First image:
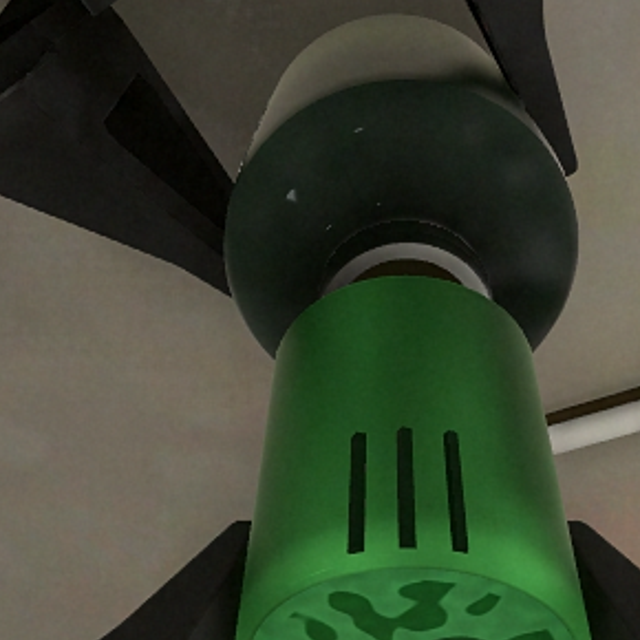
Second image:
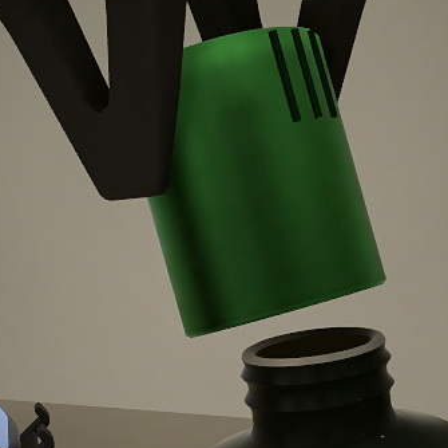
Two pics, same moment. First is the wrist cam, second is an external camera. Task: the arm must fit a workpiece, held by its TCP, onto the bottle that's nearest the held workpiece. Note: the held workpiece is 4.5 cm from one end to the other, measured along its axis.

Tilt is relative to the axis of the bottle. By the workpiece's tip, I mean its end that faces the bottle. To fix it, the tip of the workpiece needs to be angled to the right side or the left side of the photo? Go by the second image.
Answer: It needs to be angled to the left side.
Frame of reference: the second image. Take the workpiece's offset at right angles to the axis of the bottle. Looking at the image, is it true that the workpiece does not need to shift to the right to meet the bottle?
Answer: No
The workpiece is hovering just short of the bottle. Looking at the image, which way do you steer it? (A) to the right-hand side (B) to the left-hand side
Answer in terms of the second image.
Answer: A
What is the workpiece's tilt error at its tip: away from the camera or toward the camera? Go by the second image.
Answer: The tip is off by 8° toward the camera.
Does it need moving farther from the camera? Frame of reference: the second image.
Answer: No.
